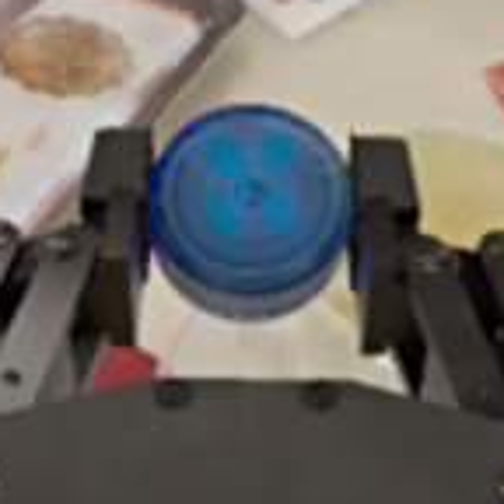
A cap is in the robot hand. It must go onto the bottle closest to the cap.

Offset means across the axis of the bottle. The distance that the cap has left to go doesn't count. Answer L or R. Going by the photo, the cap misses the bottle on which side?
L

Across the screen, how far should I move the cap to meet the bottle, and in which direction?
9.6 mm to the right

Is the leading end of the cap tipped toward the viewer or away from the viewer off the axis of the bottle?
Away

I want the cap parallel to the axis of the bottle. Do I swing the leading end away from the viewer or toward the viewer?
Toward

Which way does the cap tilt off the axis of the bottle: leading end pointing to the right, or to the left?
Left

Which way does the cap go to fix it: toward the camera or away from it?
Toward the camera, 2.2 mm.

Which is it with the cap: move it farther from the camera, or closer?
Move it closer to the camera, 2.2 mm.
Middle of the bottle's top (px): (309, 283)
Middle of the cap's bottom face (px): (248, 230)
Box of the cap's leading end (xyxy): [151, 142, 344, 323]
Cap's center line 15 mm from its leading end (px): (251, 197)
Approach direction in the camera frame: [0.04, 0.77, 0.64]
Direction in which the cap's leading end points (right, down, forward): [-0.04, 0.51, 0.86]
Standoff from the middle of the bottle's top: 12.3 mm
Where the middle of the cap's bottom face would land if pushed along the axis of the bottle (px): (252, 275)
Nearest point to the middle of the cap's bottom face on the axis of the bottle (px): (308, 238)
